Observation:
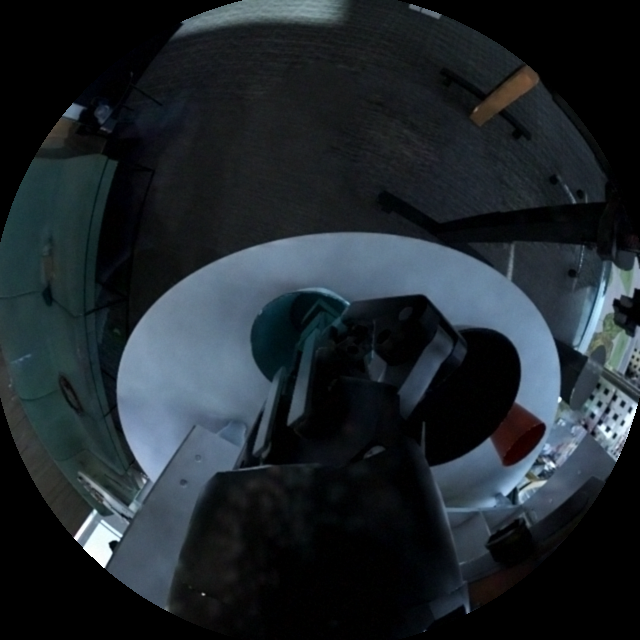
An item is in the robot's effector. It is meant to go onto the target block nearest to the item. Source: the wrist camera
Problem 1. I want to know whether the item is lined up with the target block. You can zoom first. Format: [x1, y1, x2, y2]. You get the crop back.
[260, 260, 360, 360]
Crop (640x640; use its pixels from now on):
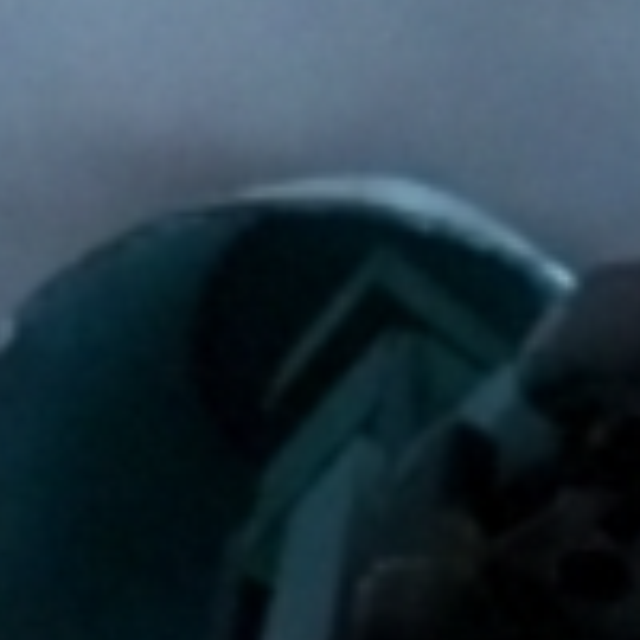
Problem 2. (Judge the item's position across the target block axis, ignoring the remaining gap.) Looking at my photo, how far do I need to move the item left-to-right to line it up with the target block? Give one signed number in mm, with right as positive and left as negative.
-3.4 mm
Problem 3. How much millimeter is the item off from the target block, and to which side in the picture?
3.4 mm to the right
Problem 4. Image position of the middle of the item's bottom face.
(407, 457)
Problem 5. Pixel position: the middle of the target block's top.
(388, 407)
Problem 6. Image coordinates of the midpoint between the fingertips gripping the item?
(405, 493)
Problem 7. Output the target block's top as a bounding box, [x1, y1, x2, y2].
[256, 277, 521, 530]
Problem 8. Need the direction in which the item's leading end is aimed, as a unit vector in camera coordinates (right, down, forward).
[0.06, -0.37, 0.93]
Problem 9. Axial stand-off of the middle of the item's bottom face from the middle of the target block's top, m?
Can't tell exactly at this size: roughly 0.0050 to 0.0250 m. A closer look would settle it.
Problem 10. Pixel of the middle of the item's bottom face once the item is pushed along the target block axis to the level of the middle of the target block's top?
(412, 414)
